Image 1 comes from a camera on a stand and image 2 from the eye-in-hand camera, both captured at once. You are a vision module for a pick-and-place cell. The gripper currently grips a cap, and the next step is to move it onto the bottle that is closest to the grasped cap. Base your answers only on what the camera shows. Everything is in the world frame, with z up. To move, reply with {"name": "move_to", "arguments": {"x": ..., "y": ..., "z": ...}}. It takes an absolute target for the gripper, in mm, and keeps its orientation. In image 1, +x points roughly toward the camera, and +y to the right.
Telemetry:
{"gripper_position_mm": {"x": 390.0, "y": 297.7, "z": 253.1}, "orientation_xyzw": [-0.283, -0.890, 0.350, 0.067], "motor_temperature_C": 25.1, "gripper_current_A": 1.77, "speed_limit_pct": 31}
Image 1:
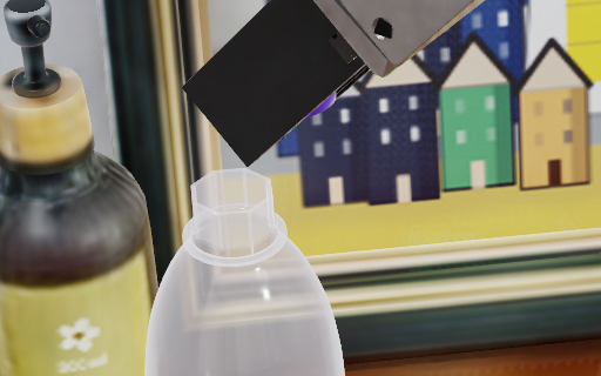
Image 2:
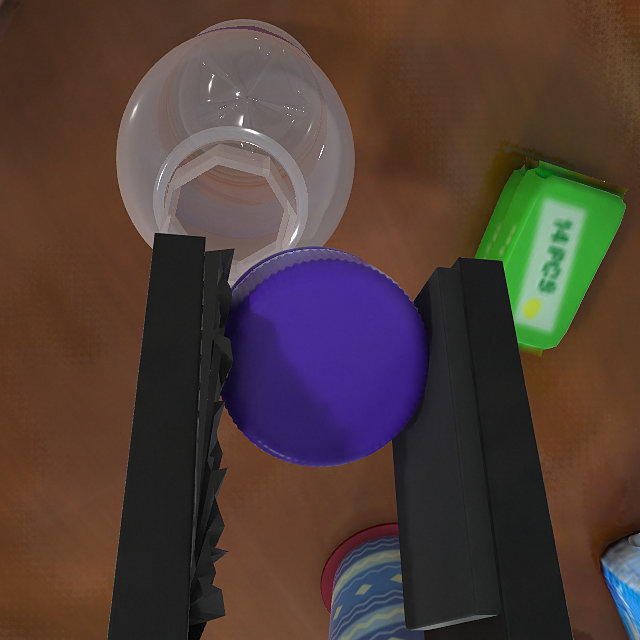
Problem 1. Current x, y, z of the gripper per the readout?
{"x": 390.0, "y": 297.7, "z": 253.1}
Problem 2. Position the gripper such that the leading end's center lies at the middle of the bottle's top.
{"name": "move_to", "arguments": {"x": 396.4, "y": 281.1, "z": 228.6}}
